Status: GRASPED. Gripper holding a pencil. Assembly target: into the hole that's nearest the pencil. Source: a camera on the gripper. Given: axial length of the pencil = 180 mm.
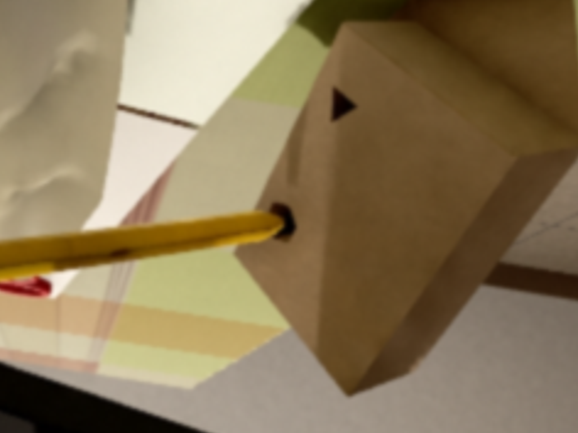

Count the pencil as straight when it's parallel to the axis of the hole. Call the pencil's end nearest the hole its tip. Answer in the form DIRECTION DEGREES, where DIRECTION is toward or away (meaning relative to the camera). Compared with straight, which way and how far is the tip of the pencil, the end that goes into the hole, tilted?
away 8

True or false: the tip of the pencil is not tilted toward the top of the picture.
True

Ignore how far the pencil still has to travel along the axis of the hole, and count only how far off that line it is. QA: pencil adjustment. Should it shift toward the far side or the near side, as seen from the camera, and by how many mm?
Far side, 2.0 mm

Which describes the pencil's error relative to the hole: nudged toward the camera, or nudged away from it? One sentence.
It's nudged toward the camera.

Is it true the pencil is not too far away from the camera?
Yes
